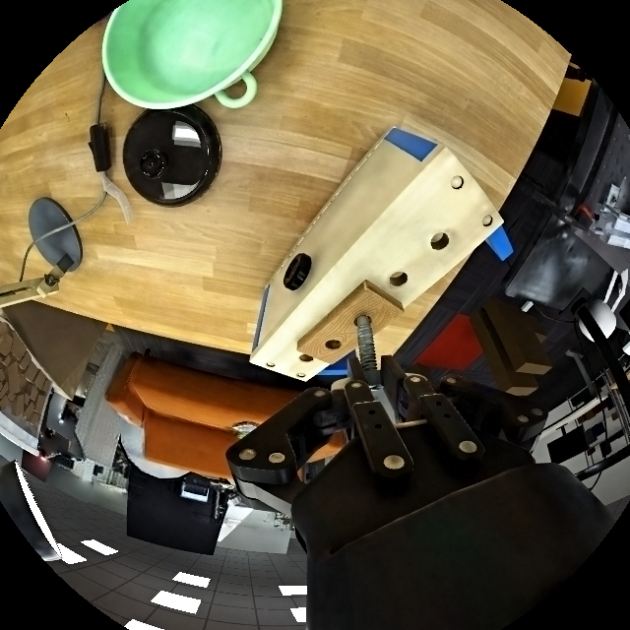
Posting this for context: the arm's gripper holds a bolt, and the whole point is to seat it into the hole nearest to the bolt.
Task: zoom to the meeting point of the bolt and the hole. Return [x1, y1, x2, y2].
[310, 270, 410, 370]
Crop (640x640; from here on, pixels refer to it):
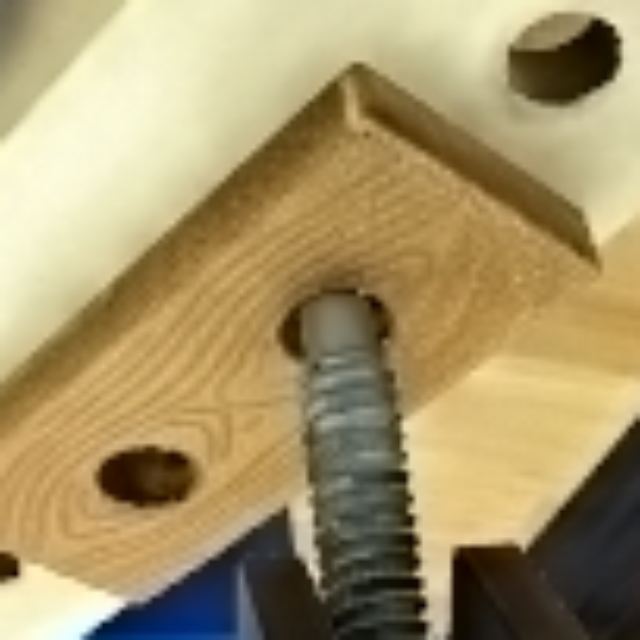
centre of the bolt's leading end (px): (335, 308)
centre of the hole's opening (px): (336, 330)
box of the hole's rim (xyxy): [281, 292, 391, 366]
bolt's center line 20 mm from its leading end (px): (357, 468)
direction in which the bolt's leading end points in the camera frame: [-0.03, -0.87, 0.50]
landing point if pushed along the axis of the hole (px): (333, 292)
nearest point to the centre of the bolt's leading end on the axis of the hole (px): (339, 346)
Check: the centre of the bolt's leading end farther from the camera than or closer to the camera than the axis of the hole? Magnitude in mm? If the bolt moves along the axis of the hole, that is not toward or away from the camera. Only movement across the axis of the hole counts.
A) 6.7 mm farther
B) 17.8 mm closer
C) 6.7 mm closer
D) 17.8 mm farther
C
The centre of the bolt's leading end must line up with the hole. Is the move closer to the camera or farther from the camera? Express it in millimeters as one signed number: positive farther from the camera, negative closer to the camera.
6.7
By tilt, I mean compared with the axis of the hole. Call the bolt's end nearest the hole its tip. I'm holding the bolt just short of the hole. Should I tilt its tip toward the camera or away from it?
Away from the camera.
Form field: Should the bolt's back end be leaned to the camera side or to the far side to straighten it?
The back end should be leaned 13° to the camera side.
